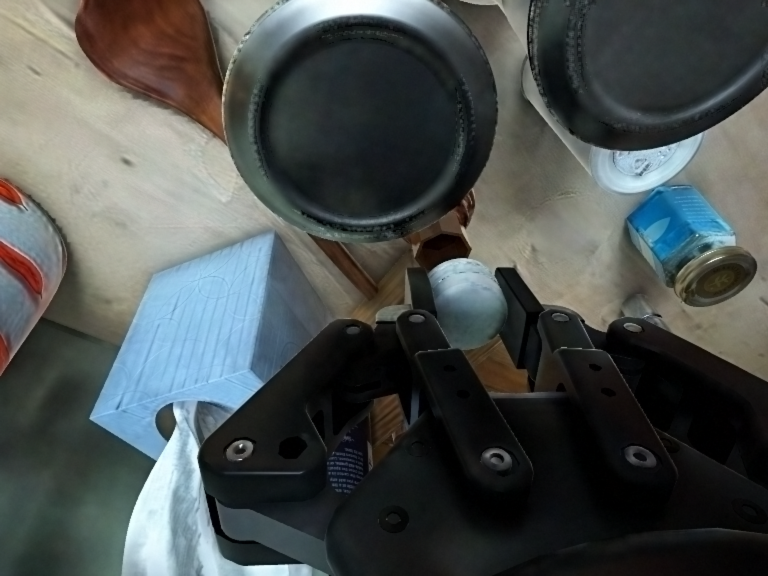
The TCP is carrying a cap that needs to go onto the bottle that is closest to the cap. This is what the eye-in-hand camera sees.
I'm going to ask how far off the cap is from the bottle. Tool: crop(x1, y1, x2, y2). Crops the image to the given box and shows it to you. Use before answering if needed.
crop(340, 190, 510, 360)
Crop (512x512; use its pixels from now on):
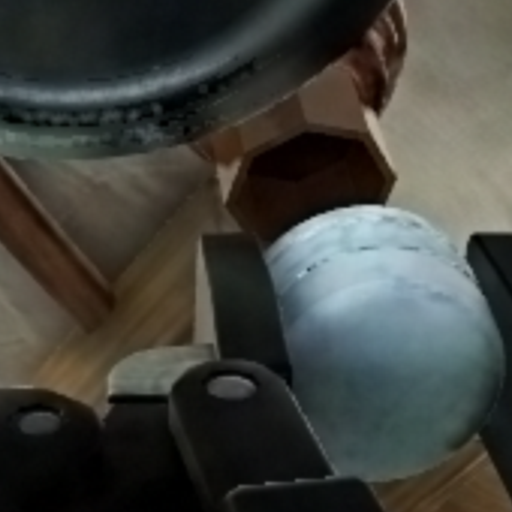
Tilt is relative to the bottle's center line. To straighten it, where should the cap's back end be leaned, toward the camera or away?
It should be leaned away from the camera.
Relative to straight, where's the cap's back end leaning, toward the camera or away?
It's leaning toward the camera.
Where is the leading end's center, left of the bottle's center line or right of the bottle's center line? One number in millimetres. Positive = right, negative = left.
1.9
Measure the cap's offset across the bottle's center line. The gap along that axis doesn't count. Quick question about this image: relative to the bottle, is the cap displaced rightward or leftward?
It's displaced rightward.
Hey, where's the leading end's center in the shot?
x=356, y=307
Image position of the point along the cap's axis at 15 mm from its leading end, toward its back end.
x=379, y=369
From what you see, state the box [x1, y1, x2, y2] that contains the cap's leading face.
[241, 202, 471, 404]
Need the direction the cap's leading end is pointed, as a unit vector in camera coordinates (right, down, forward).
[-0.04, -0.48, 0.88]
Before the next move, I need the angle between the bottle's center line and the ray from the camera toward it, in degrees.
39.9
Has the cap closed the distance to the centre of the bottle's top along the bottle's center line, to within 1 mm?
no
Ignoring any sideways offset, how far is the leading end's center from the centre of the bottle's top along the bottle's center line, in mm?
24.6 mm
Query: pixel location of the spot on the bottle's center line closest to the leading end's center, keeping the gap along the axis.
x=342, y=311
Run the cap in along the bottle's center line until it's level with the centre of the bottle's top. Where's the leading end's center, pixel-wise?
x=323, y=188
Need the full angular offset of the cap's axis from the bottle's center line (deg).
13.9
